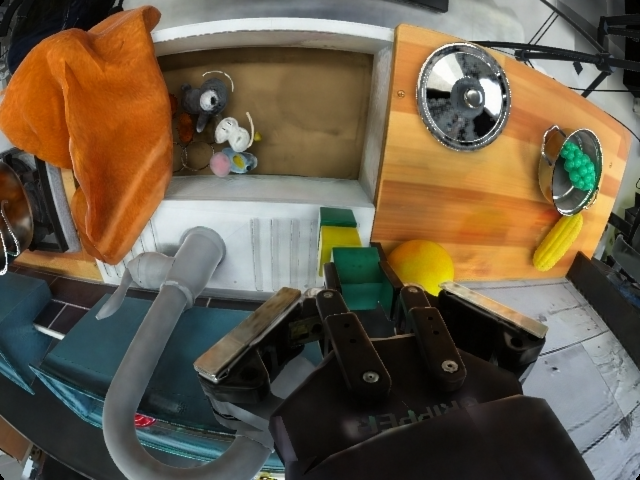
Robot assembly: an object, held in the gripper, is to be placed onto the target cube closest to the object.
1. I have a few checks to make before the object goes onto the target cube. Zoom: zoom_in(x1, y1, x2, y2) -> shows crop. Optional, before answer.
zoom_in(280, 200, 400, 320)
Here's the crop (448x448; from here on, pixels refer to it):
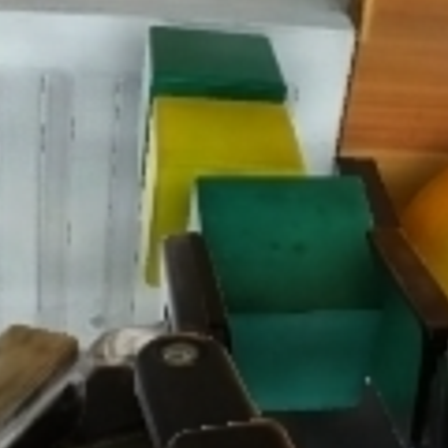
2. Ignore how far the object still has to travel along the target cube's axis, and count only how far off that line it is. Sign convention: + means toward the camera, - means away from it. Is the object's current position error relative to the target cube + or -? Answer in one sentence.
The error is +.
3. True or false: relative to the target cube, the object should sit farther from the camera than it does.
True
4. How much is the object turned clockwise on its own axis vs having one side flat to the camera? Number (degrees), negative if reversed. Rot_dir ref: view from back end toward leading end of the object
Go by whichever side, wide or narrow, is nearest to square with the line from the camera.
+14
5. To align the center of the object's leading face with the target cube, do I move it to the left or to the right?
left
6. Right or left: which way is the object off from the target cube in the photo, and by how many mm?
Right, 8.0 mm
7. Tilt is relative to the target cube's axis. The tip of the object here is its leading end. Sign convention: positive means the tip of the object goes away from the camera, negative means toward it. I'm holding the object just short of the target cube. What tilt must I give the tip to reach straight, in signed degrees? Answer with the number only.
14
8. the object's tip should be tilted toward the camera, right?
no
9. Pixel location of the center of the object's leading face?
[267, 231]
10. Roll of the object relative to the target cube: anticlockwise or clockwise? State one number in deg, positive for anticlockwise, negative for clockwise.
+2
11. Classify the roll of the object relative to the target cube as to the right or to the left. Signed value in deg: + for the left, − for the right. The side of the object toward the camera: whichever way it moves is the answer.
+2
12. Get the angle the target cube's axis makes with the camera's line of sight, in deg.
35°
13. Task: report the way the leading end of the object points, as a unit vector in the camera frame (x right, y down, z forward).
[-0.05, -0.69, 0.72]
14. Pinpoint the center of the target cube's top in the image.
[224, 233]
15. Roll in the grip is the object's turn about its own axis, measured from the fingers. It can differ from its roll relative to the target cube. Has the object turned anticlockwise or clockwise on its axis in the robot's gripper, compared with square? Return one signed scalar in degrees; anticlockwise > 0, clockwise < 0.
-2
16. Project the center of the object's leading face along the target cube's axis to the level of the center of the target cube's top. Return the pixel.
[259, 195]
